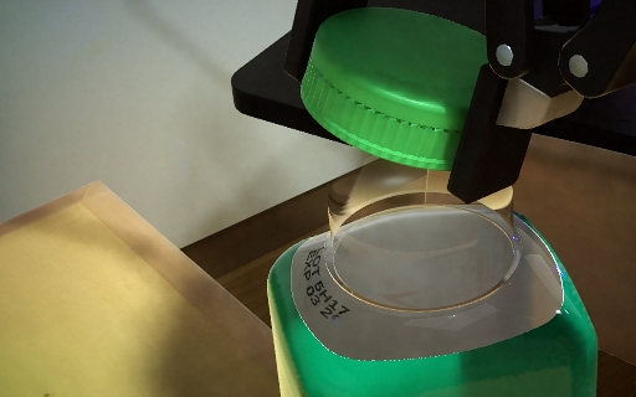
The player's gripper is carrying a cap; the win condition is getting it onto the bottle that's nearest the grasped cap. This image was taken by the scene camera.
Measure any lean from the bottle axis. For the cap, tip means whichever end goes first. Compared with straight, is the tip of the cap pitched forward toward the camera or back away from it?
The tip is pitched forward toward the camera.
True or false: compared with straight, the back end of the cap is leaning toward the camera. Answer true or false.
false
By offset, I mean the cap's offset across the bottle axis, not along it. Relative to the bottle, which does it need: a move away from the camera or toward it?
toward
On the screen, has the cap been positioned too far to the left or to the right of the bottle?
It has been positioned too far to the left.
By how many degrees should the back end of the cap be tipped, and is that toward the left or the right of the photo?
17°, toward the left.
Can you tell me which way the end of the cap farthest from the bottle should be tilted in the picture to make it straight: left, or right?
Left
